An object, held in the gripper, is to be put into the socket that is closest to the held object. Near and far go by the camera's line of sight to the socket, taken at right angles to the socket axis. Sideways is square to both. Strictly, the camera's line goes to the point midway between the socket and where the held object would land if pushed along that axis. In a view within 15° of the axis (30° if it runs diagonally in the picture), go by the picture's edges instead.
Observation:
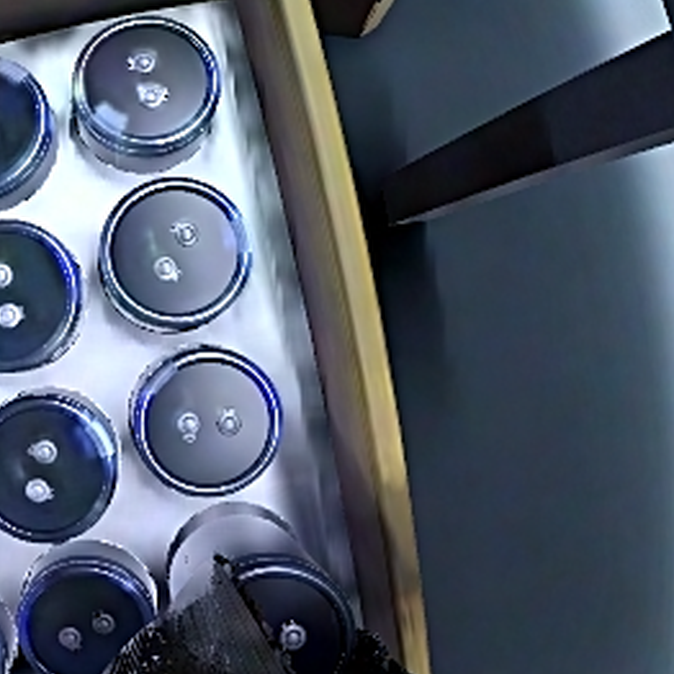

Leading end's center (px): (237, 580)
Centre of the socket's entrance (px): (234, 567)
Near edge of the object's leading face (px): (208, 520)
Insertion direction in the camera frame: [-0.16, -0.09, 0.98]
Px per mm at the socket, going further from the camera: 3.2
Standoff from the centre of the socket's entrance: 9.1 mm
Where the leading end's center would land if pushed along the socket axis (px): (232, 569)

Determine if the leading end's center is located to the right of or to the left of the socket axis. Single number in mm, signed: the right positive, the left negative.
-0.8
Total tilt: 3.7°
